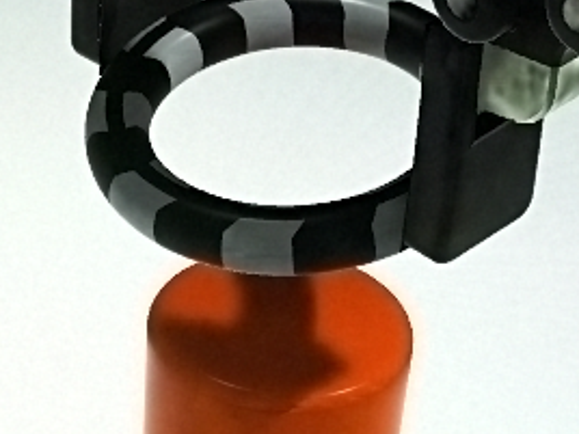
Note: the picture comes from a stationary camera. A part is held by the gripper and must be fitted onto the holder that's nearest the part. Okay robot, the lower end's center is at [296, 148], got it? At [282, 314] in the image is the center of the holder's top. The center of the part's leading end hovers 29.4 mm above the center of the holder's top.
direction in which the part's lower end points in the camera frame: [-0.01, 0.73, 0.69]
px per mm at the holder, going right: 6.6
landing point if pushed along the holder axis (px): [281, 311]
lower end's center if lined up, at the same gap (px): [297, 151]

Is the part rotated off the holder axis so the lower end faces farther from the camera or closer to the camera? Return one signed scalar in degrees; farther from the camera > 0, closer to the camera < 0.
8.4

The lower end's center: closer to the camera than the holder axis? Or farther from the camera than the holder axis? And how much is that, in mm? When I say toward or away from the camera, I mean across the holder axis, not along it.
farther, 0.7 mm

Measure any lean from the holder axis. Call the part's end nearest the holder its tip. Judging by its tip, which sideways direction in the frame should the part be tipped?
Left
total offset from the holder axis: 0.8 mm
